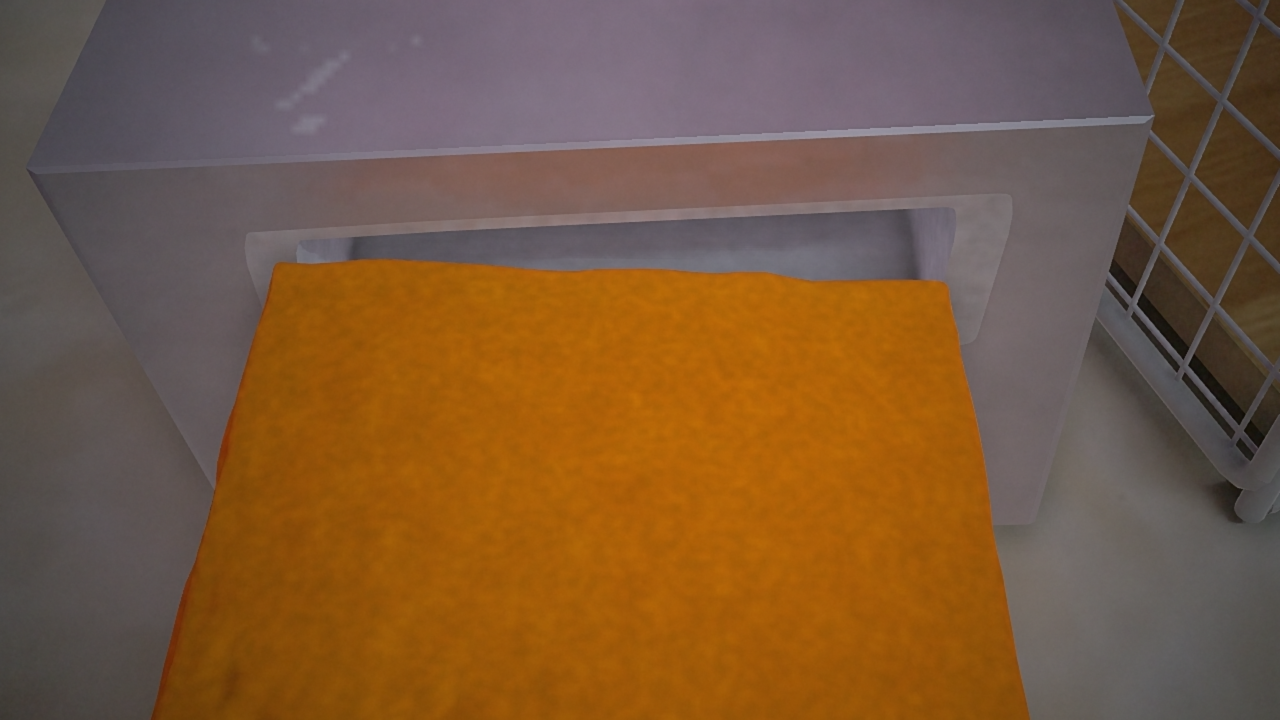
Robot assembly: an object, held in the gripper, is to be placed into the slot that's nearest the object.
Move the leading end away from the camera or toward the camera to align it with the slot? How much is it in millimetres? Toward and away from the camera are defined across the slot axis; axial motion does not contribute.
3.1 mm away

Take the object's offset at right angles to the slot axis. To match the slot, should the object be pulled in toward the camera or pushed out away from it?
Pushed out

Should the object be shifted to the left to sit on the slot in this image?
No

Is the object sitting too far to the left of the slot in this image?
Yes

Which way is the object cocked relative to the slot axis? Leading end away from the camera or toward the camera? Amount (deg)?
0 deg

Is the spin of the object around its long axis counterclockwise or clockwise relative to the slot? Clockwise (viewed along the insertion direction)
Clockwise

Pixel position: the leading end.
(601, 322)

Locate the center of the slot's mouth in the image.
(619, 288)

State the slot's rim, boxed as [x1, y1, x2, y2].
[279, 206, 957, 358]

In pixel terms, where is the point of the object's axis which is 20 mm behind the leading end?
(592, 481)

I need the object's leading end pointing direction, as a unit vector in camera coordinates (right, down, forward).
[0.02, -0.77, 0.64]

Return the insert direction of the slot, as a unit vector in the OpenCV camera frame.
[0.02, -0.77, 0.64]

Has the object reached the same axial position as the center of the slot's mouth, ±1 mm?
No

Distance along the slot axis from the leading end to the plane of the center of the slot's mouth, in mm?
7.8 mm

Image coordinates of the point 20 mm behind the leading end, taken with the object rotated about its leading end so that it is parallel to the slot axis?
(593, 482)

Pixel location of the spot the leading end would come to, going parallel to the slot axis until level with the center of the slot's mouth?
(604, 268)

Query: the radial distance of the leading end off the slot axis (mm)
3.6
